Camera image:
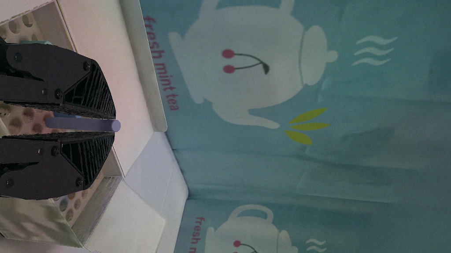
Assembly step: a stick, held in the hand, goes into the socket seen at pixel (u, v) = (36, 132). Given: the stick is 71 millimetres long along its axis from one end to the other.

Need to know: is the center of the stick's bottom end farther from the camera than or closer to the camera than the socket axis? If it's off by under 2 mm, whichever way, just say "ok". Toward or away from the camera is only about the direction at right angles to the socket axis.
farther
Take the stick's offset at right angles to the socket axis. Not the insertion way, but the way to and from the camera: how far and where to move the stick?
9.6 mm closer to the camera
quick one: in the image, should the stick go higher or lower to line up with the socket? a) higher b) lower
b
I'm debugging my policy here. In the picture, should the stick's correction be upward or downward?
Downward
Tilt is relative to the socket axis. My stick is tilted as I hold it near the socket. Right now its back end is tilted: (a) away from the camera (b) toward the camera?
b
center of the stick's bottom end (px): (50, 122)
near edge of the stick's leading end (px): (44, 122)
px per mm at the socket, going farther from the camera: 1.1
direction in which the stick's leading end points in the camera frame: [-0.88, -0.04, 0.48]
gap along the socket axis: 2.6 mm
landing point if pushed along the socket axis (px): (47, 122)
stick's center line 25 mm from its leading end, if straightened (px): (80, 124)
